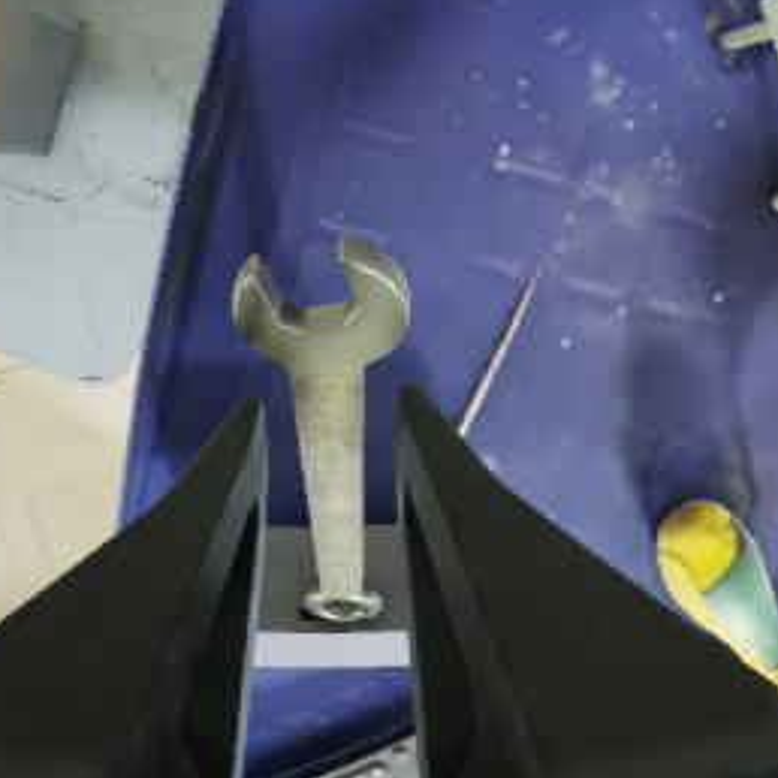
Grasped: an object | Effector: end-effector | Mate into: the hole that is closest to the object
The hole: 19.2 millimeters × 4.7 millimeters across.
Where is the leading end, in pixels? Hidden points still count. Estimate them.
[343, 615]
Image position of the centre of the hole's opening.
[336, 613]
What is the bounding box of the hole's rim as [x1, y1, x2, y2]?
[297, 605, 374, 621]
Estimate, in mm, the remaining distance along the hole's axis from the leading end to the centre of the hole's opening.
2 mm
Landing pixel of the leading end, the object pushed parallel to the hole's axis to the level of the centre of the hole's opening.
[343, 620]
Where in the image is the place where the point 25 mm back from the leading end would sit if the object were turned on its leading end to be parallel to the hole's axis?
[342, 562]
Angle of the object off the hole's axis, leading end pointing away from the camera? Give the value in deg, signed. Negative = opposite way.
10
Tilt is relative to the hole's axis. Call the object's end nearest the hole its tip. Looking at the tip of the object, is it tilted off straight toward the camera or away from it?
Away
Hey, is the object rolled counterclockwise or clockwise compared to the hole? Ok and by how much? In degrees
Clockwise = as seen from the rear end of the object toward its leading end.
clockwise, 2 deg
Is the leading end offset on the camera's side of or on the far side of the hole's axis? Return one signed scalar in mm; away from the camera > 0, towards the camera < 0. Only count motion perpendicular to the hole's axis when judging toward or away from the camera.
-2
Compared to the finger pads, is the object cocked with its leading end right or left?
right
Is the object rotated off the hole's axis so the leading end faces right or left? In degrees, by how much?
right, 1 deg
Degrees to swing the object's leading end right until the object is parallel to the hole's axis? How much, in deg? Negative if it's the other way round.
-1
